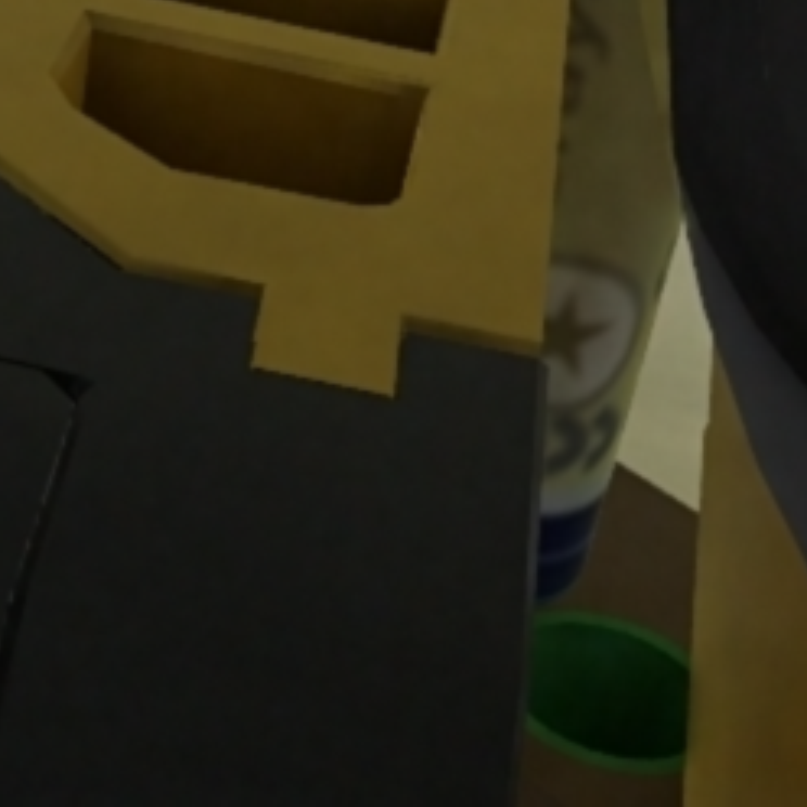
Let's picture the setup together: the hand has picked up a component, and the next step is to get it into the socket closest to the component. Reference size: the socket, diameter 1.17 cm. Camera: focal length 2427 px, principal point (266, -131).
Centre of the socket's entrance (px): (607, 688)
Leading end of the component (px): (490, 556)
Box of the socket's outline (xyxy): [503, 622, 712, 759]
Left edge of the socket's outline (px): (504, 656)
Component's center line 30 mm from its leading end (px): (606, 109)
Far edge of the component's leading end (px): (507, 500)
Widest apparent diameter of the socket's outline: 217 px
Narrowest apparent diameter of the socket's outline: 122 px
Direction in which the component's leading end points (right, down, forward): [-0.16, 0.88, 0.44]
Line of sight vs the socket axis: 56°
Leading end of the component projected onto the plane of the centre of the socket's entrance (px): (476, 614)
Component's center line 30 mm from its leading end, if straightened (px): (609, 72)
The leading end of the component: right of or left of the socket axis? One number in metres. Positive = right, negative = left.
-0.0080
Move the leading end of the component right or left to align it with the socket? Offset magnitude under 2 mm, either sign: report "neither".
Right
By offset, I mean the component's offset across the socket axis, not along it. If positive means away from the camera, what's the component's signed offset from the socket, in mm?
+3.1 mm
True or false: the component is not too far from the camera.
False
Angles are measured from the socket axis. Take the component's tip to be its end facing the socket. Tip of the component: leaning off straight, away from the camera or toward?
Away
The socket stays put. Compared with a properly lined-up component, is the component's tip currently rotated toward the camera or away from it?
The tip is rotated 8° away from the camera.
